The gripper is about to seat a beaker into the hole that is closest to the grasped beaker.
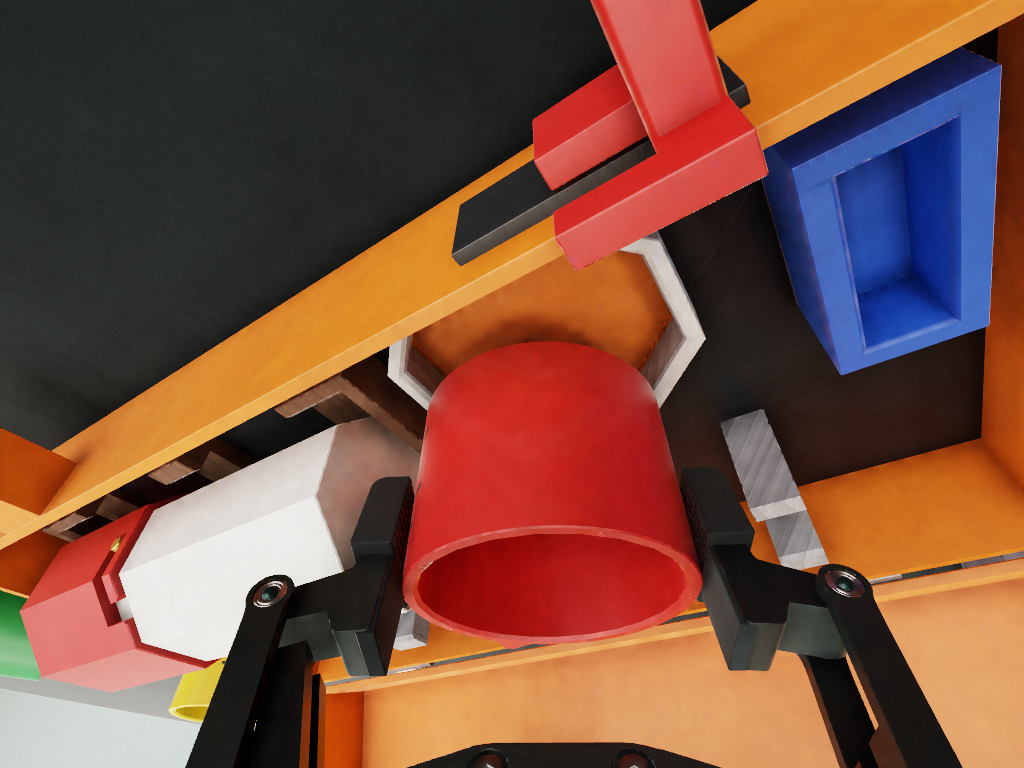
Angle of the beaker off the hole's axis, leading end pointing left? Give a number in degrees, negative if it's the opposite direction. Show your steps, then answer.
Leading end at (541, 425)
30 mm back along its center line: (547, 539)
If it were straight, that would be at (546, 538)
The difference has a component of 1.3 px right
At about 4.87 px/mm, that's 1.3 / 4.87 = 0.3 mm
Its back end leans asin(0.3 / 30) = 1° that way, so its leading end points left
=> 1
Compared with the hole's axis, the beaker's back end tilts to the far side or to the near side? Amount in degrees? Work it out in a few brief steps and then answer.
Leading end at (541, 425)
30 mm back along its center line: (547, 539)
If it were straight, that would be at (546, 538)
The difference has a component of 0.5 px to the far side
At about 2.29 px/mm, that's 0.5 / 2.29 = 0.2 mm
Its back end leans asin(0.2 / 30) = 0° that way
=> 0°
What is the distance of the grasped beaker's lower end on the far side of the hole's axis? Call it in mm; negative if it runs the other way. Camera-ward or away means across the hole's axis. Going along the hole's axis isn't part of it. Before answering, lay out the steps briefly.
Leading end at (541, 425), hole at (539, 358)
Gap along the axis ≈ 3.0 mm
Pushed straight in, it lands at (541, 415)
Its miss has a component of 57.0 px to the far side
Scale that way ≈ 2.89 px/mm
Offset = 57.0 / 2.89 = 19.7 mm
=> 19.7
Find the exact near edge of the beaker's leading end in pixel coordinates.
(538, 340)
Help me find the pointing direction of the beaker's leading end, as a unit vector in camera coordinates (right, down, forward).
[0.00, -0.73, 0.69]
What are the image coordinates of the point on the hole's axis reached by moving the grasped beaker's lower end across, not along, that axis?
(540, 368)
